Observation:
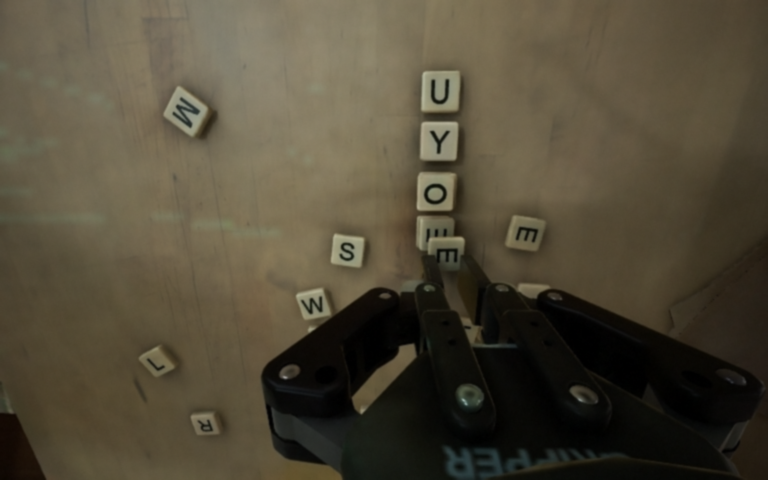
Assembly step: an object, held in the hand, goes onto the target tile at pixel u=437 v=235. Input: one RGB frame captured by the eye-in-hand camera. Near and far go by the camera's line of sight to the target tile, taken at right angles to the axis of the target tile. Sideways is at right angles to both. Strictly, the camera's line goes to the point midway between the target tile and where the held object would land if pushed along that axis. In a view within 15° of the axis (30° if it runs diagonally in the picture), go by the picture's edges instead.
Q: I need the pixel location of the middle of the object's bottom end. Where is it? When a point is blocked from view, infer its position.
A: (445, 252)
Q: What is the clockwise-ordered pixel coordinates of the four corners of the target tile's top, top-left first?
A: (420, 219), (455, 219), (452, 251), (419, 251)
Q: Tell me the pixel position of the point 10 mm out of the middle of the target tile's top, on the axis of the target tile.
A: (439, 241)
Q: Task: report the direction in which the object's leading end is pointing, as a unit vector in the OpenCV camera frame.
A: [0.00, -0.29, 0.96]
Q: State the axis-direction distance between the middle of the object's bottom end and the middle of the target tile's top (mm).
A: 5
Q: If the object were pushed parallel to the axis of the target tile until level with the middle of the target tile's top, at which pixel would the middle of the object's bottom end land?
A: (443, 249)
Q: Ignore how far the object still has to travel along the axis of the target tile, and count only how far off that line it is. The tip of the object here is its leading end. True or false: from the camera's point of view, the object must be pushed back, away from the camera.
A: False
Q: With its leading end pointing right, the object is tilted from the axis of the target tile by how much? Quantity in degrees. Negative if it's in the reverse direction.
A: -2
